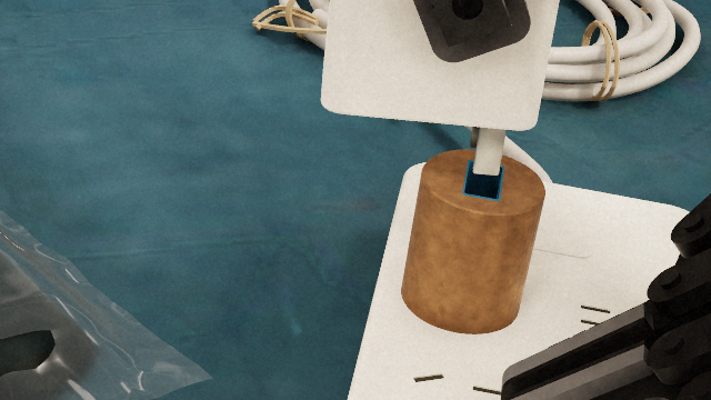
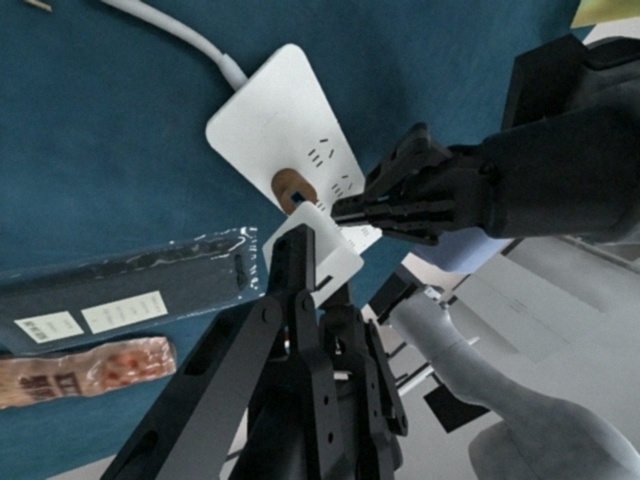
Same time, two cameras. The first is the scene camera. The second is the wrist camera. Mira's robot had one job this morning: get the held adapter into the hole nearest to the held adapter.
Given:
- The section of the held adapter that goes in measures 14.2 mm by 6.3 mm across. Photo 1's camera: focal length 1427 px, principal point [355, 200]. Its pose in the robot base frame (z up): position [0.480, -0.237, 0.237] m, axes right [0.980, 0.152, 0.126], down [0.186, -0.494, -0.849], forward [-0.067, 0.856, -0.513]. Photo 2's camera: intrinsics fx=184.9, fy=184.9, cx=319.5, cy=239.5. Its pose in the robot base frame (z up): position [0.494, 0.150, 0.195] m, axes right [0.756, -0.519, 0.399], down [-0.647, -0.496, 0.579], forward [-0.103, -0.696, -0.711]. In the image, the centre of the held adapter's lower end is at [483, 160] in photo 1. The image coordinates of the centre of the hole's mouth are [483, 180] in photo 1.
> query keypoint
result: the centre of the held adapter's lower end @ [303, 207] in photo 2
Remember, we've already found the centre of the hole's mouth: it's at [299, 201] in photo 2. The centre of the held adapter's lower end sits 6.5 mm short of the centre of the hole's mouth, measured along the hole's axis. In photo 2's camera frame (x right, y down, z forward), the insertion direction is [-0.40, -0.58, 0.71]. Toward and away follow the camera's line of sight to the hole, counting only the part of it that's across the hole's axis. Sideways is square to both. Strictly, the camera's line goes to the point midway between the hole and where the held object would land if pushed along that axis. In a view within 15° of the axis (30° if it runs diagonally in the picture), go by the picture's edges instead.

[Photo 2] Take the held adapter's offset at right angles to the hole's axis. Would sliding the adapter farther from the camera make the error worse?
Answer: Yes
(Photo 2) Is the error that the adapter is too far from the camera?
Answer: Yes
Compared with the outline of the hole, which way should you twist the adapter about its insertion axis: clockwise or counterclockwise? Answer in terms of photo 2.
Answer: Twist it clockwise.
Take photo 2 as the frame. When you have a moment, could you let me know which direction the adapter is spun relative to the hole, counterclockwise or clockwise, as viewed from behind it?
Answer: Counterclockwise
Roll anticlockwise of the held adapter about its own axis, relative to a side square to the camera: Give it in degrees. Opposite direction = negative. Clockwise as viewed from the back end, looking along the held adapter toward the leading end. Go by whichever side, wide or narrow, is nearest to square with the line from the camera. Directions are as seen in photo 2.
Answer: +16
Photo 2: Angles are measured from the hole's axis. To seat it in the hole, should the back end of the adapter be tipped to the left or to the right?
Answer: right
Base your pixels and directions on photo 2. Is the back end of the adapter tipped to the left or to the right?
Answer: left
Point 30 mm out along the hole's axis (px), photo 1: [505, 71]
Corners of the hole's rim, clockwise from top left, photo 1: [469, 161], [502, 167], [498, 199], [464, 193]
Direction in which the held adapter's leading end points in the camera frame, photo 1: [-0.10, 0.85, 0.52]
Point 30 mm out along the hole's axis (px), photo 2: [313, 220]
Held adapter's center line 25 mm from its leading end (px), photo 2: [314, 224]
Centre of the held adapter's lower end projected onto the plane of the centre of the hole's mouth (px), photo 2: [300, 203]
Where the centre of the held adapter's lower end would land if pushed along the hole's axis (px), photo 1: [479, 183]
